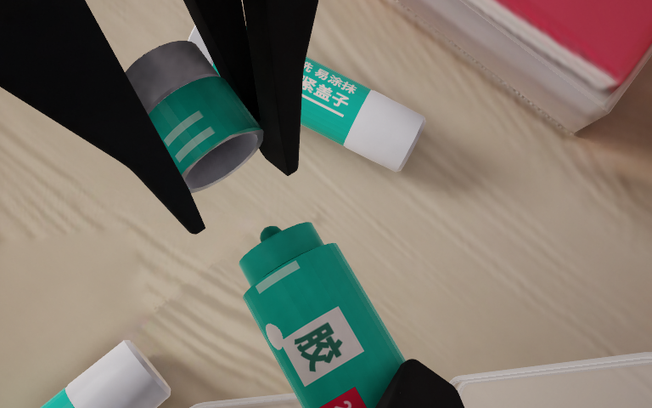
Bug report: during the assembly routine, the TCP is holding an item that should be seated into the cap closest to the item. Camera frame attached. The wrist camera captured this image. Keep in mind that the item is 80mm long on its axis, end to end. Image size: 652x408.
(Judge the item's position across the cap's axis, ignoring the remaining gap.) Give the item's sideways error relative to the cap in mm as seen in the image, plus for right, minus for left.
-1 mm
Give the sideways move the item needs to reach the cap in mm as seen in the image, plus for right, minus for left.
+1 mm
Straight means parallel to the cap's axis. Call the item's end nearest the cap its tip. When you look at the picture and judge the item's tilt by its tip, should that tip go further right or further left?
The tip should go further left.
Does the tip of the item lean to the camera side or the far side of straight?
It leans to the far side, by 2°.
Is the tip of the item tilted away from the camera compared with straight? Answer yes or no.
yes
